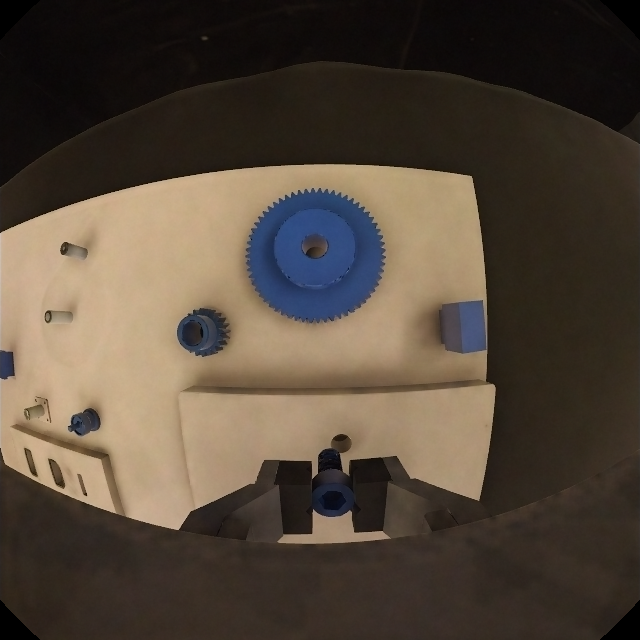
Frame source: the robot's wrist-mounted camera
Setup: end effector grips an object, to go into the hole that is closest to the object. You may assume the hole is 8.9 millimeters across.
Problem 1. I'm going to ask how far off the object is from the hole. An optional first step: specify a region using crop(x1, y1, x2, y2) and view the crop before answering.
crop(260, 390, 380, 510)
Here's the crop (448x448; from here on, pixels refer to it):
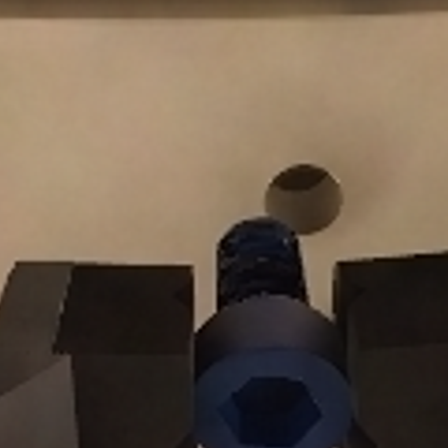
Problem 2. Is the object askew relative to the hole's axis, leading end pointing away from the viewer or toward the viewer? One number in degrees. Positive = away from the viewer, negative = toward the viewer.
-1
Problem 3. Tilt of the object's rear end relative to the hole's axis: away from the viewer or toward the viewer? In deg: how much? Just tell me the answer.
1° away
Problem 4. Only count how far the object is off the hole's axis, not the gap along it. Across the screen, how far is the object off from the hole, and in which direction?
5 mm to the left
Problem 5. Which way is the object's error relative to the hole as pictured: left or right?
Left
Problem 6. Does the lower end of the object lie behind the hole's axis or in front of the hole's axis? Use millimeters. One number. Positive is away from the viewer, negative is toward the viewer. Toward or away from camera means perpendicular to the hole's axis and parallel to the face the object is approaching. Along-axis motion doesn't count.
-5
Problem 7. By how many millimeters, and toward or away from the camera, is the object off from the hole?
5 mm toward the camera.
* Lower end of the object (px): (258, 251)
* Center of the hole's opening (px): (303, 201)
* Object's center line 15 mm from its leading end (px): (263, 328)
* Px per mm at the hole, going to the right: 8.5
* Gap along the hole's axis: 22 mm
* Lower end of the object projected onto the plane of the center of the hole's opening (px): (252, 170)
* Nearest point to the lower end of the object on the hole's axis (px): (318, 287)
